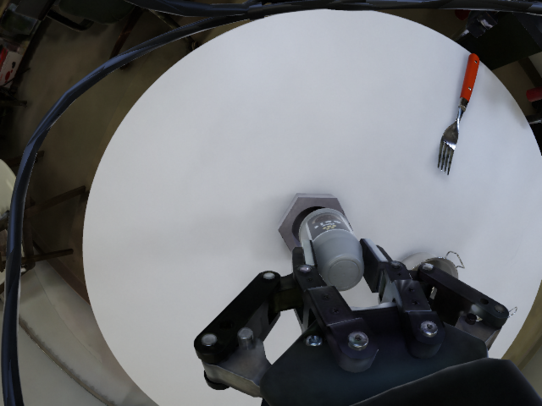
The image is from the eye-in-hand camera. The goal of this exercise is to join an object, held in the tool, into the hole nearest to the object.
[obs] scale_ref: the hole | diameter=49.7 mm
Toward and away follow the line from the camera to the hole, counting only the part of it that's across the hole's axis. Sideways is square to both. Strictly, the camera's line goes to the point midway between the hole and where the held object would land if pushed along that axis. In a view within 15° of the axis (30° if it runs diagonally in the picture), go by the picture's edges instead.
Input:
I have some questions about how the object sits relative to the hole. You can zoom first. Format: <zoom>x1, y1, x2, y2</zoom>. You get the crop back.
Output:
<zoom>240, 160, 390, 310</zoom>
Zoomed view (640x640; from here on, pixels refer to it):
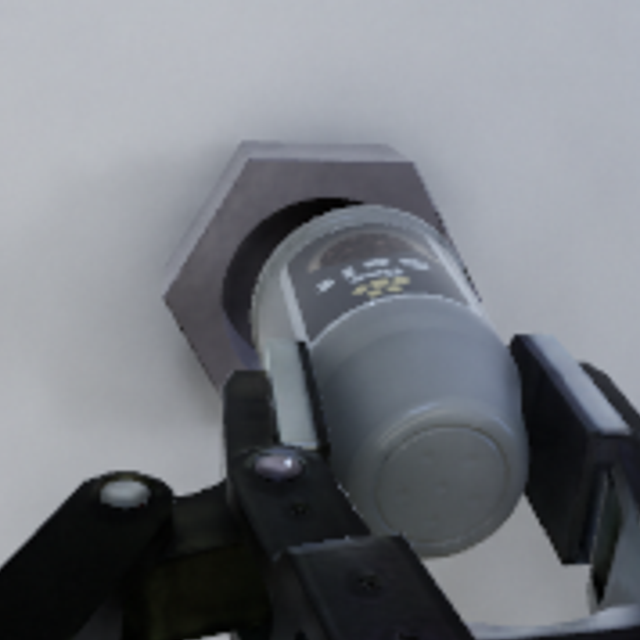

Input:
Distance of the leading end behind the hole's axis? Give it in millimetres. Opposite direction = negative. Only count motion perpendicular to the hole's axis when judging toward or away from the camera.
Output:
-5.5

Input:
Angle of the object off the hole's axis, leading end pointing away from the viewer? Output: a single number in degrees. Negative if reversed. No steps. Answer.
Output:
-4

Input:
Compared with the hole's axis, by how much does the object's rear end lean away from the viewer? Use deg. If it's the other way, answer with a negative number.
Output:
4

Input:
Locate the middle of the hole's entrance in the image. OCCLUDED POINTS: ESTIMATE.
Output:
[325, 301]

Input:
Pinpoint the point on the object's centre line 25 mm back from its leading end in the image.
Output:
[382, 359]

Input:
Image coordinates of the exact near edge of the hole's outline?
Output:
[277, 210]

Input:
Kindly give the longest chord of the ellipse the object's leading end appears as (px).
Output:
219 px

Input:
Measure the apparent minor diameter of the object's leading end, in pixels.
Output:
200 px

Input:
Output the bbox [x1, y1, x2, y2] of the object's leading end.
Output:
[250, 204, 466, 409]

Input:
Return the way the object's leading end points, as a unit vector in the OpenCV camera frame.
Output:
[0.04, -0.23, 0.97]

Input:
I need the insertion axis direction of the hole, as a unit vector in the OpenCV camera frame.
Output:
[0.05, -0.17, 0.98]

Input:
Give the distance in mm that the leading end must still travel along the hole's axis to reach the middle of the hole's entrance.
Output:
Can't tell exactly from this far: about 24 to 50 mm. A closer look would settle it.

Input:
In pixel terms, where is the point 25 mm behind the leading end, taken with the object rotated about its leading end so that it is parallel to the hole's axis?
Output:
[382, 350]

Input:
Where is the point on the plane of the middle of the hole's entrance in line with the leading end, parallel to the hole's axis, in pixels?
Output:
[336, 270]
